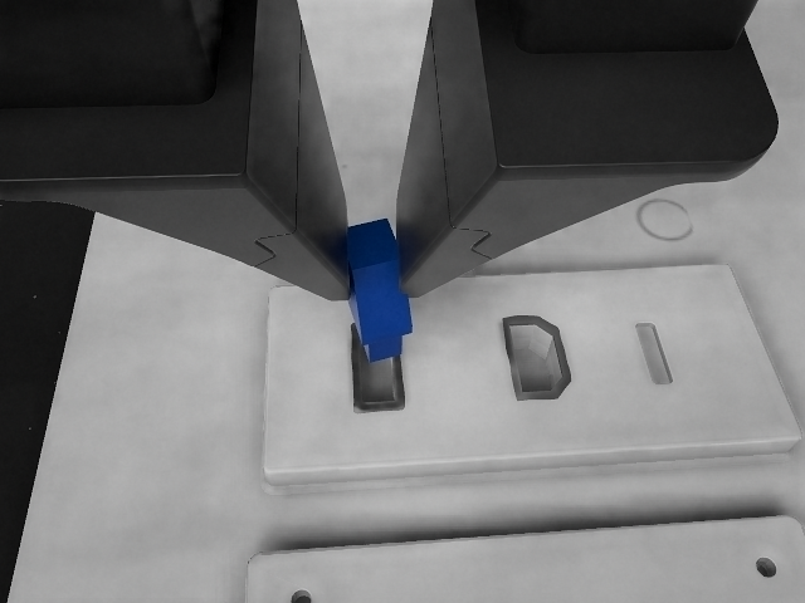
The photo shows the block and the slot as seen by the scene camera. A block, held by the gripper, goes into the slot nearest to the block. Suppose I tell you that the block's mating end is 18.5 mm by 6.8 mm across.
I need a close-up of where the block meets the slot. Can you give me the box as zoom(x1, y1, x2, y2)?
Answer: zoom(170, 180, 480, 490)
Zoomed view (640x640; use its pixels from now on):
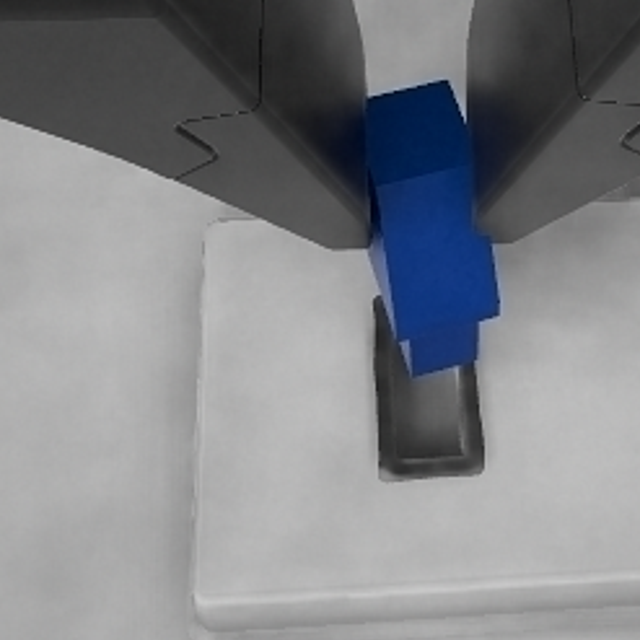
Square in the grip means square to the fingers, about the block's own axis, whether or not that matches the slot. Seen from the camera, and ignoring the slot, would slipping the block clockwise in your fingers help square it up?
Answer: Yes
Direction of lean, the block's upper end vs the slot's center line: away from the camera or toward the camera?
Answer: Toward
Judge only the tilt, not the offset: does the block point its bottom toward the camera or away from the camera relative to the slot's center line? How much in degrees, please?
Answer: Away, 2°
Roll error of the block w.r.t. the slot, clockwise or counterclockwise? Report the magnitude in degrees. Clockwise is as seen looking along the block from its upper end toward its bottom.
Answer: Counterclockwise, 13°
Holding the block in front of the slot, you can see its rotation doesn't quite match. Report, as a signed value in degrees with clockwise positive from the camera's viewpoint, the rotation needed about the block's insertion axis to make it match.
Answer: +13 degrees
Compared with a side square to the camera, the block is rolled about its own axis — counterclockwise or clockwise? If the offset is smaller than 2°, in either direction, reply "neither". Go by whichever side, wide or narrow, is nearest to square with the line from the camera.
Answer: Counterclockwise
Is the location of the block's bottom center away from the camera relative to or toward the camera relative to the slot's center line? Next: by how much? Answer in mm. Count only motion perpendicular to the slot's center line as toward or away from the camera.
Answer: Toward, 0.5 mm
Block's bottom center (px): (418, 293)
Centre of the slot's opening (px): (426, 381)
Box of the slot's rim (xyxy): [388, 306, 466, 460]
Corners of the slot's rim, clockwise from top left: (388, 310), (454, 306), (466, 456), (396, 460)
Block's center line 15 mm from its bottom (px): (415, 206)
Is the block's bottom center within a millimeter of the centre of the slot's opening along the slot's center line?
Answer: No
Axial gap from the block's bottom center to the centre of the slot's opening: 18.0 mm
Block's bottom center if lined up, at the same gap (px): (424, 288)
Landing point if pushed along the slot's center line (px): (421, 385)
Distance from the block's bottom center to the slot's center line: 0.8 mm
